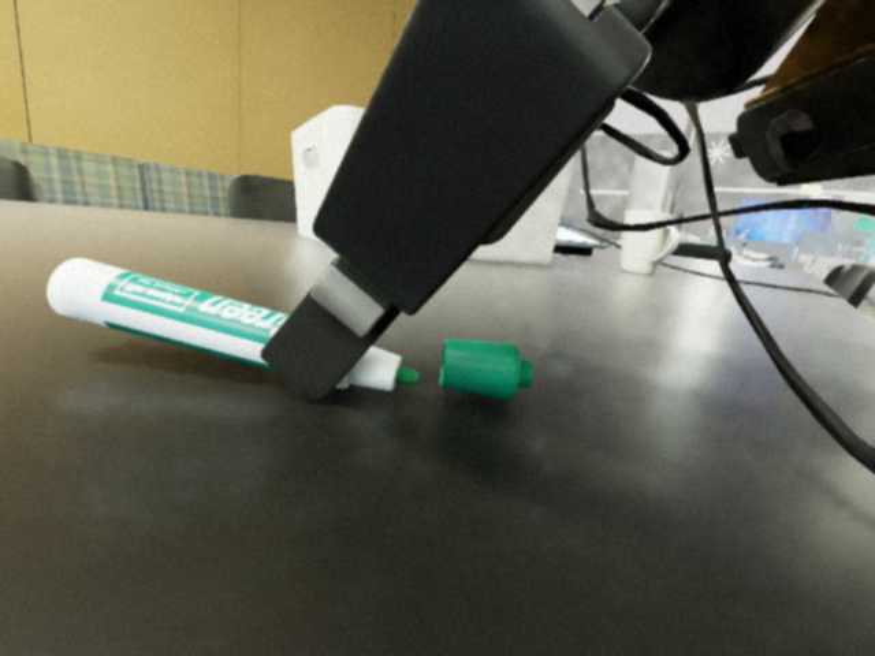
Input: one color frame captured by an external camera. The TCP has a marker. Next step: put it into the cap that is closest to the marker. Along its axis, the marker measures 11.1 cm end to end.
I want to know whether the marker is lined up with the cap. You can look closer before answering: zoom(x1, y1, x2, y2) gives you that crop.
zoom(330, 320, 470, 460)
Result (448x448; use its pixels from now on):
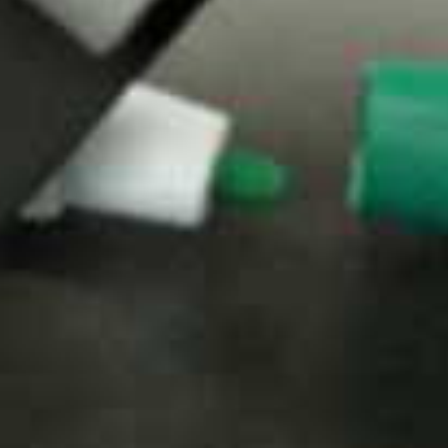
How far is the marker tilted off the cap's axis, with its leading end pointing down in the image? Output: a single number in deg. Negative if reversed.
9
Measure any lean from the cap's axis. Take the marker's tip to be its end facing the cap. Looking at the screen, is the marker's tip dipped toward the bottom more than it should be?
Yes
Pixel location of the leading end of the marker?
(285, 191)
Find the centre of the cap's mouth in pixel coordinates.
(361, 137)
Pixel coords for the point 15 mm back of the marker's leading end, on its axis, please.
(134, 150)
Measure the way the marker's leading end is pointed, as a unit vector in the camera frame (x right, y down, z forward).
[0.97, 0.26, -0.02]
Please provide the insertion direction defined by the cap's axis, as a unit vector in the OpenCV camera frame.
[0.99, 0.11, 0.02]
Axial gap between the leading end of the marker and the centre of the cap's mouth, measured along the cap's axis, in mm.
7.0 mm
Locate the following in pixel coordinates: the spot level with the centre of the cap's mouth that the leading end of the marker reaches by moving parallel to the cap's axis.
(357, 199)
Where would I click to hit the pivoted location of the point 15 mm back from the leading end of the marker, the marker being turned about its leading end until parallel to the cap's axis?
(129, 174)
